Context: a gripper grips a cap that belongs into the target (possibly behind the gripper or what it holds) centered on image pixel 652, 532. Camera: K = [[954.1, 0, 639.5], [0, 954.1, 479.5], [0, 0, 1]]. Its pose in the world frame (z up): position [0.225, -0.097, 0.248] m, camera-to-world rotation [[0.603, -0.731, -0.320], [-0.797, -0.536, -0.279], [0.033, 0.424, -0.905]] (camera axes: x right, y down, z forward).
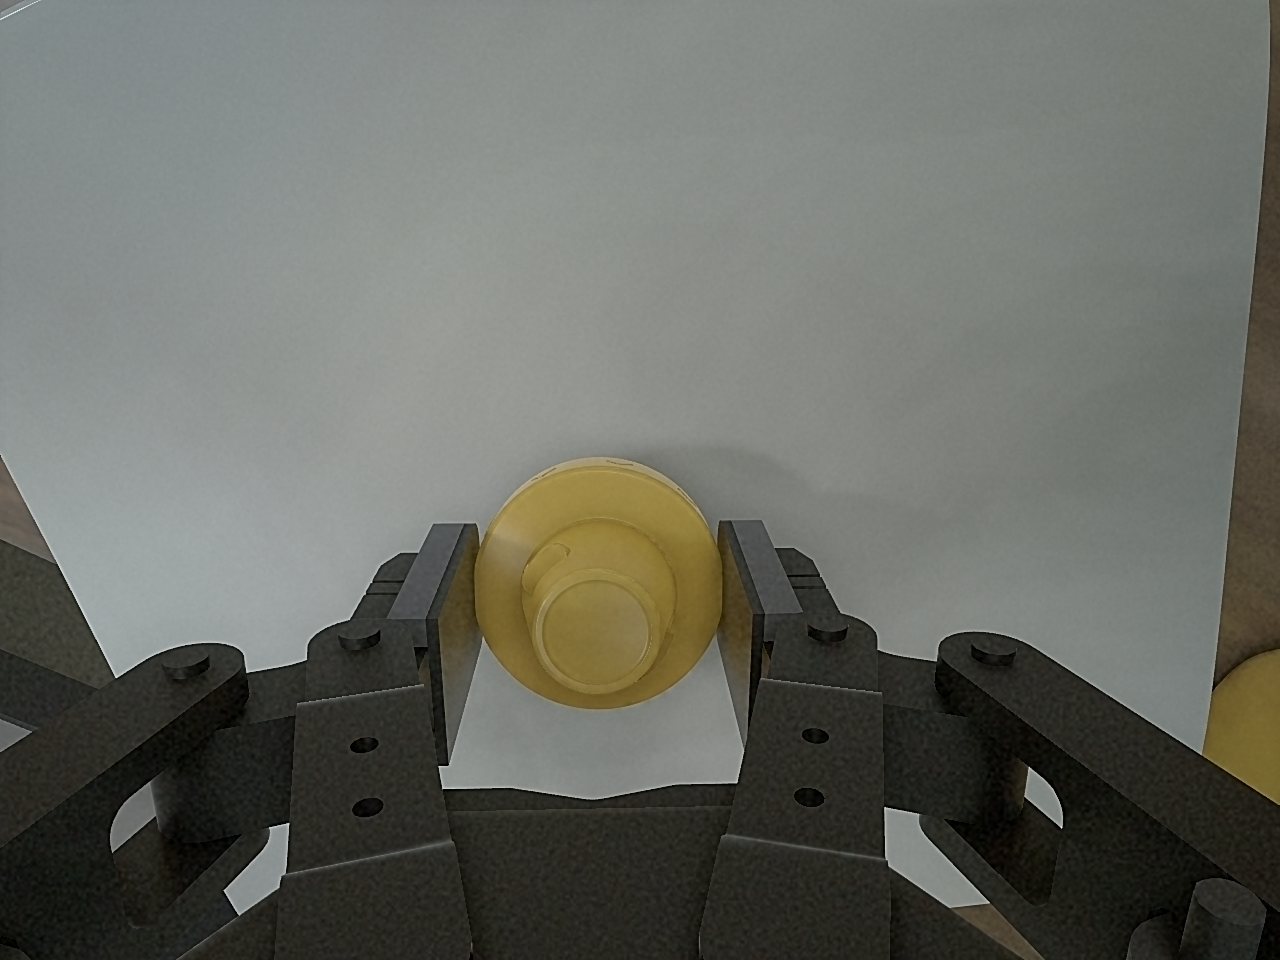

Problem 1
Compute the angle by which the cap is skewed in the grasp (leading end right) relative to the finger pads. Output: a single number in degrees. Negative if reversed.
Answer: 0
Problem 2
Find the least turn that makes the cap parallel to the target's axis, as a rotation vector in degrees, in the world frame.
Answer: [10, -13, 0]
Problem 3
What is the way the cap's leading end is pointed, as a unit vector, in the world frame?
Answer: [-0.22, -0.17, -0.96]
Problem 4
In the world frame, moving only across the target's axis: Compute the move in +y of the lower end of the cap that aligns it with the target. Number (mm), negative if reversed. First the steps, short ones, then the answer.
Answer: Move right ≈ 9.7 mm, along [0.63, -0.78, 0.00]
Move away from the camera ≈ -1.4 mm, along [-0.78, -0.63, 0.00]
y: 9.7 × -0.78 + -1.4 × -0.63 = -6.7 mm
Answer: -6.7
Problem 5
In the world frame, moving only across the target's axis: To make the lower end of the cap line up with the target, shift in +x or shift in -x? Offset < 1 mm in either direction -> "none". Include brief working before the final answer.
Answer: Move right ≈ 9.7 mm, along [0.63, -0.78, 0.00]
Move away from the camera ≈ -1.4 mm, along [-0.78, -0.63, 0.00]
x: 9.7 × 0.63 + -1.4 × -0.78 = 7.2 mm
Answer: +x
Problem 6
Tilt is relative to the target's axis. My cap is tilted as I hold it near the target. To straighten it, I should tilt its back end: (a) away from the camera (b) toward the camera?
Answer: a
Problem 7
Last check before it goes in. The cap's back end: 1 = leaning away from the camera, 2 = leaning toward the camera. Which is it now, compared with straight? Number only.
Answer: 2
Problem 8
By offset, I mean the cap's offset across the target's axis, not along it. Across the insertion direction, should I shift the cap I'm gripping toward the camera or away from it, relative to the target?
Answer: I should shift it toward the camera.
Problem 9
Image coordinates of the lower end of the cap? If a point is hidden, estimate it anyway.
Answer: [599, 574]
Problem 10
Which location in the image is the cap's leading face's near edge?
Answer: [594, 456]
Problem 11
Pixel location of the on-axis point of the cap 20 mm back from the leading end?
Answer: [598, 607]
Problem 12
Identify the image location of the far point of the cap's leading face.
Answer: [605, 686]
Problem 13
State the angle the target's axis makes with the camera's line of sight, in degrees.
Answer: 28
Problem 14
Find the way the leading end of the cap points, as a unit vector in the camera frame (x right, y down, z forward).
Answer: [-0.03, -0.16, 0.99]
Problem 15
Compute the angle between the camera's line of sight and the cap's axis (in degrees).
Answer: 15
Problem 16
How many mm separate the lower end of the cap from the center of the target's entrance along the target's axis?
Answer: 11.7 mm
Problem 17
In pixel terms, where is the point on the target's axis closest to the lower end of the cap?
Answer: [655, 564]
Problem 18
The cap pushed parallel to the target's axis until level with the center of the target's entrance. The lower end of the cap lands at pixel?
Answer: [600, 541]
